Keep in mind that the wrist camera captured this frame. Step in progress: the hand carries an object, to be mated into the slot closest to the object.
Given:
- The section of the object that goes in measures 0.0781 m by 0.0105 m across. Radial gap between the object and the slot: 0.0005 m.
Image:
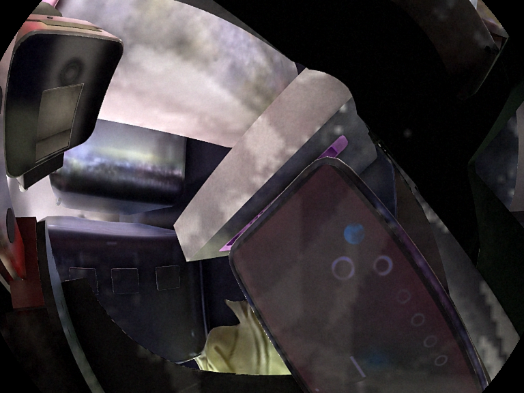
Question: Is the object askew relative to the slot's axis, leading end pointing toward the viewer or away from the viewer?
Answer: Away
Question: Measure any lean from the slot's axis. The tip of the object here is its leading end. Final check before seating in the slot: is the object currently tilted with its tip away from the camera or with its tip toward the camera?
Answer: It is tilted with its tip 4° away from the camera.
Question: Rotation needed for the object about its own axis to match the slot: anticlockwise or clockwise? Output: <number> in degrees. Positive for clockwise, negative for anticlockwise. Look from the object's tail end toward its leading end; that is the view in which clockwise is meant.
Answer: +1
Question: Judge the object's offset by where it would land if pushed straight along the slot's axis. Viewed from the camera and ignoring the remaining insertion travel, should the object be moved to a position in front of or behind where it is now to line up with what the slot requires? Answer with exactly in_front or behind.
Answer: behind
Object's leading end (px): (272, 207)
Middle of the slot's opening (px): (277, 203)
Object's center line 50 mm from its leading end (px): (331, 298)
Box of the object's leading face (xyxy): [227, 155, 324, 245]
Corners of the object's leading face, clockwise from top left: (315, 155), (324, 161), (240, 244), (227, 245)
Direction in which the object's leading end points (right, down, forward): [-0.47, -0.73, 0.49]
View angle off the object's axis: 65°
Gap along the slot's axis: 1.8 mm
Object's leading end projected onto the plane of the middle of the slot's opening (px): (270, 204)
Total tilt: 4°
